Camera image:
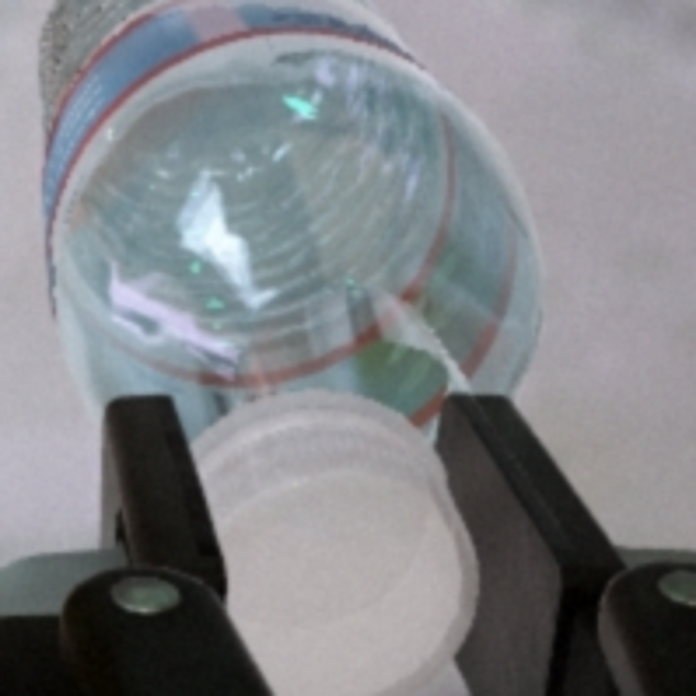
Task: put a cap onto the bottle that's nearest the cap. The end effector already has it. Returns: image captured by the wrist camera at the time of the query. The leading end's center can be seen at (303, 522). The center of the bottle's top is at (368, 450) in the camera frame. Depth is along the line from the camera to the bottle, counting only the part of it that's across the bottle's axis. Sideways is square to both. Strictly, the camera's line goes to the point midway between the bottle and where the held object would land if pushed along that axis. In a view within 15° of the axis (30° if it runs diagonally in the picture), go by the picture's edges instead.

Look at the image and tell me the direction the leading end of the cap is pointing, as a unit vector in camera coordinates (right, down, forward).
[-0.02, -0.42, 0.91]
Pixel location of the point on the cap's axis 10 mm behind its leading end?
(321, 576)
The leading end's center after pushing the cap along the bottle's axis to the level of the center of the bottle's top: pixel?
(278, 451)
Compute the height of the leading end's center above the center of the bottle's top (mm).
16.4
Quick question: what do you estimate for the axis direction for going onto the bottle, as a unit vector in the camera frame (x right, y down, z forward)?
[-0.01, -0.39, 0.92]
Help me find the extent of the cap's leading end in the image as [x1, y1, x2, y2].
[157, 388, 450, 647]
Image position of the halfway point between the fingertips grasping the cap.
(298, 484)
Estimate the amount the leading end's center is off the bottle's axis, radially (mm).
9.5
